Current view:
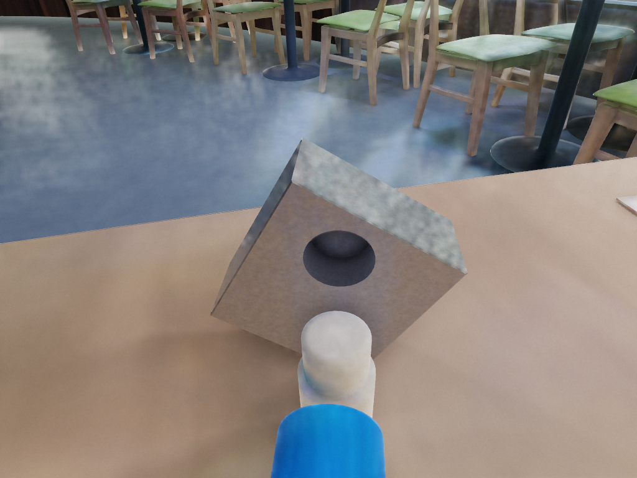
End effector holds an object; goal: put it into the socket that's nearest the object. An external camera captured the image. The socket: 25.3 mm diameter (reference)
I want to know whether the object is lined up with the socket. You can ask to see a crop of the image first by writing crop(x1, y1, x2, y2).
crop(130, 88, 520, 478)
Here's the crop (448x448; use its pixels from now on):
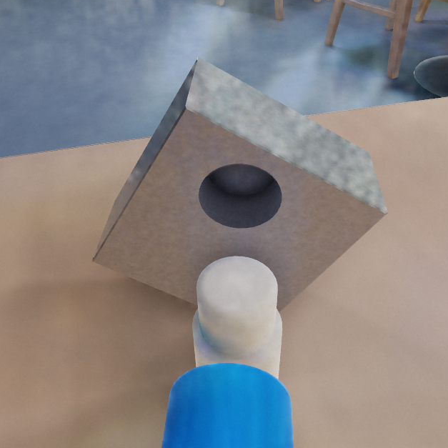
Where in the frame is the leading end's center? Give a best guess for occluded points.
(229, 400)
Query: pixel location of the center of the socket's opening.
(240, 197)
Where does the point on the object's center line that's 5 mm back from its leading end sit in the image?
(228, 424)
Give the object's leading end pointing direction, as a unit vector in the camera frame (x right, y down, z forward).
[0.07, -0.54, 0.84]
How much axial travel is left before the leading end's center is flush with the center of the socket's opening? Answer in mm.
62.8 mm
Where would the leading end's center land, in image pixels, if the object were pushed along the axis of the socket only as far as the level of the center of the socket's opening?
(240, 202)
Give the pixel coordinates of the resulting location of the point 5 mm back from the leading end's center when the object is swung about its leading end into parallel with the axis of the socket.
(228, 425)
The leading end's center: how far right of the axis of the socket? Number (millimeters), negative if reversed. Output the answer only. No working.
0.4
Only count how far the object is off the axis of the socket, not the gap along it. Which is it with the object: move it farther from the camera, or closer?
Move it closer to the camera, 1.8 mm.
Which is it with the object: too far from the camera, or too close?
Too far from the camera, 1.8 mm.
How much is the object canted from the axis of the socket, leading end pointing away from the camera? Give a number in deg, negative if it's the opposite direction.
4
